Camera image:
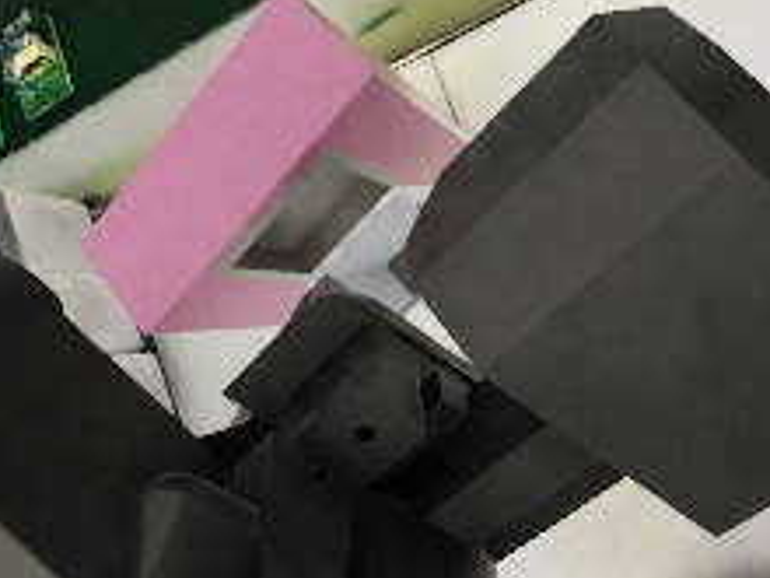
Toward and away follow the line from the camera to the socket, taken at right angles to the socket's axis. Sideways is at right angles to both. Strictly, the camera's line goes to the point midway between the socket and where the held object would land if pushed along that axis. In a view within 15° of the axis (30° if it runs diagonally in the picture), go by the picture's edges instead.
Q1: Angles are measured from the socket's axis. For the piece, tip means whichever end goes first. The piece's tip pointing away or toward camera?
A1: toward

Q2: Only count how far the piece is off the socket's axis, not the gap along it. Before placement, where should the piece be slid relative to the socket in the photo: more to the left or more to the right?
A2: It should be slid more to the left.
